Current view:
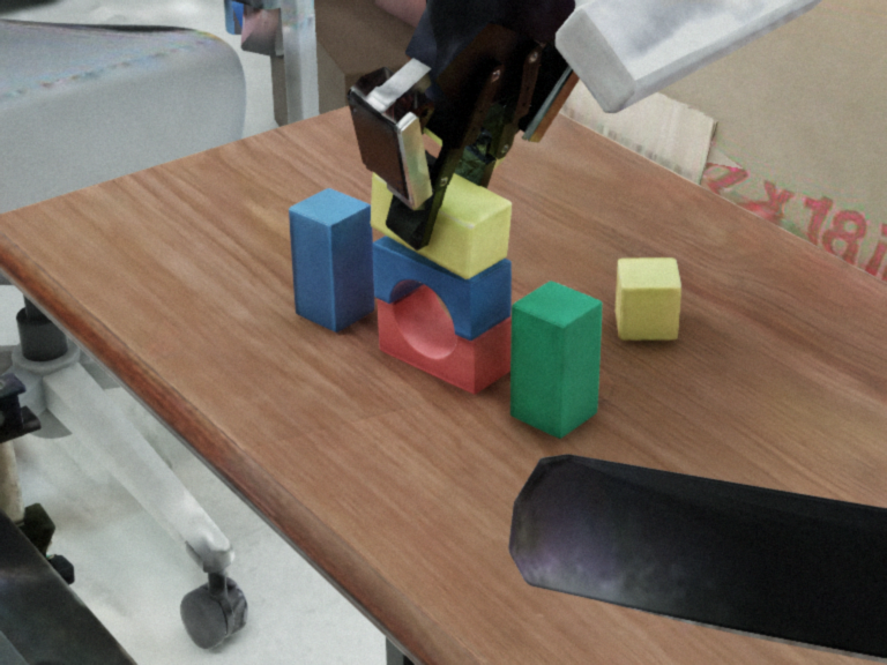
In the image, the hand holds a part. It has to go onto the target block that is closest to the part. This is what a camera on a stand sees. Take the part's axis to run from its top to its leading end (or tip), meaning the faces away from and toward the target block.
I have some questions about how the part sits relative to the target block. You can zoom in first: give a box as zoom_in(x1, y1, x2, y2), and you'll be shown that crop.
zoom_in(280, 120, 550, 390)
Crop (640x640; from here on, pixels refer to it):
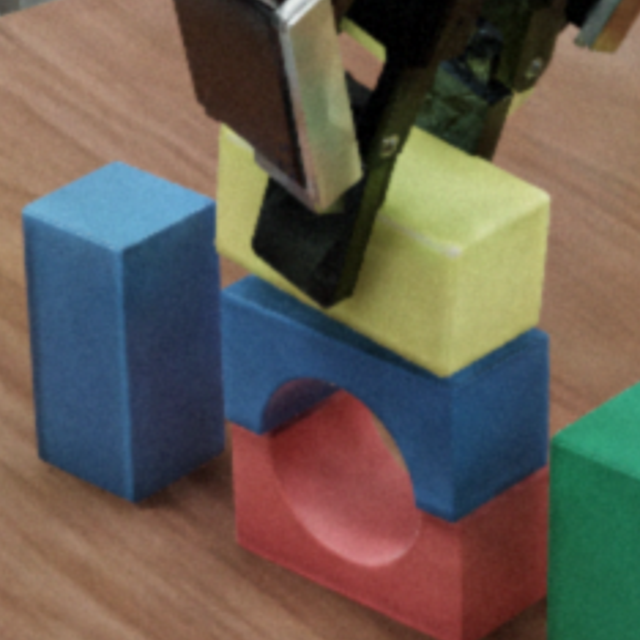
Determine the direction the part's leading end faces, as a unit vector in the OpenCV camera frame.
[-0.06, 0.81, 0.59]
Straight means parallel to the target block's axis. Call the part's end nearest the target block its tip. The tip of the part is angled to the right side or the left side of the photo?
It is angled to the left side.
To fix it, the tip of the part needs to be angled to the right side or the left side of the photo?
It needs to be angled to the right side.
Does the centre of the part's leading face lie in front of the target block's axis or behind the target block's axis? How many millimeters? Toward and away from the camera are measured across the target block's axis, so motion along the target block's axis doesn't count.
1.1 mm behind
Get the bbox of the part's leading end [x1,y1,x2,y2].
[210, 200, 542, 382]
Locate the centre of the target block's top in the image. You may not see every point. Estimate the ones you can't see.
[382, 310]
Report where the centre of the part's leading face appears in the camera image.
[375, 289]
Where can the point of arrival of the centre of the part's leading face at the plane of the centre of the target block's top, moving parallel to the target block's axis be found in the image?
[375, 307]
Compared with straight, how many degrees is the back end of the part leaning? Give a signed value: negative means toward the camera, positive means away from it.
-3.9°
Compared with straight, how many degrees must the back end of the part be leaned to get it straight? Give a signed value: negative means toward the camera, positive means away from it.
+3.9°
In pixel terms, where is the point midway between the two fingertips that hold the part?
[360, 245]
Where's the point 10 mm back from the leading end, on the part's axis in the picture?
[378, 245]
